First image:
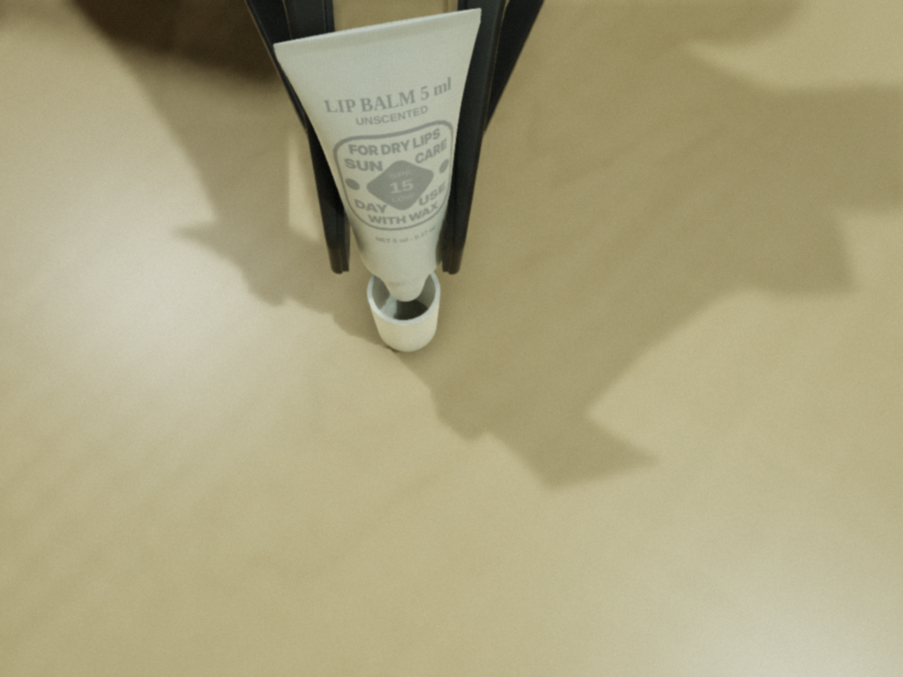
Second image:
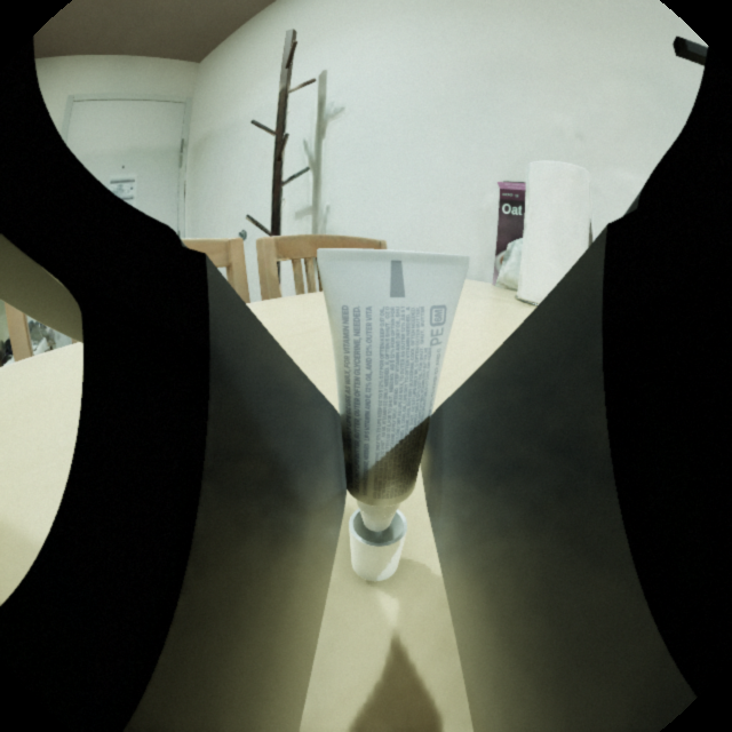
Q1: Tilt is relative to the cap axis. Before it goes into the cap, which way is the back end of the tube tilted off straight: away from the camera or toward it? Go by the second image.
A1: The back end is tilted 4.3° toward the camera.
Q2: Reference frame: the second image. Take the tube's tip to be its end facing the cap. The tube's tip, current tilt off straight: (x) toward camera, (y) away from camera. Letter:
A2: y
